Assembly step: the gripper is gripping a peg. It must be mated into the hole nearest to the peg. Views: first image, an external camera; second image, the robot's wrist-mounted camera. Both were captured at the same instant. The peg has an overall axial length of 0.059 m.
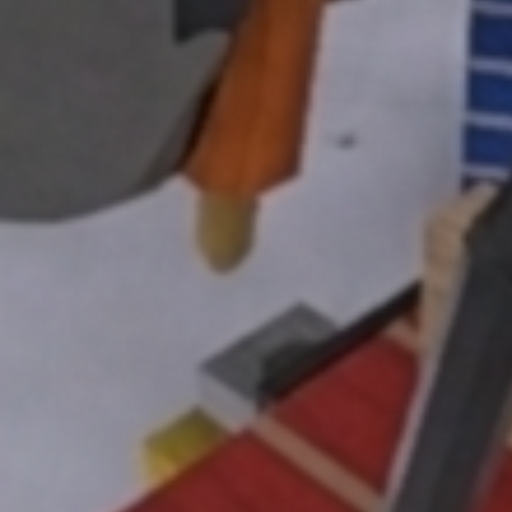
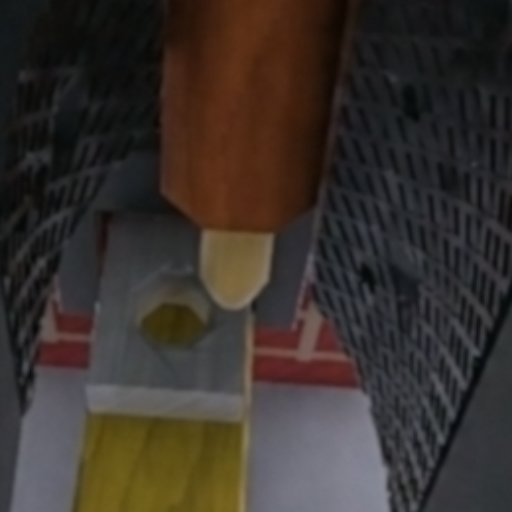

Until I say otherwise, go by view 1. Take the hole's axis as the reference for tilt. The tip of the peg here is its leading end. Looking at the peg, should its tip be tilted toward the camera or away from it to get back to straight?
toward
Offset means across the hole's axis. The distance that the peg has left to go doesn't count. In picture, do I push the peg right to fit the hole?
Yes
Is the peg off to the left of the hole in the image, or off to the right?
It's off to the left.
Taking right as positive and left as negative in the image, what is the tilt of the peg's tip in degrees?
-7.6°
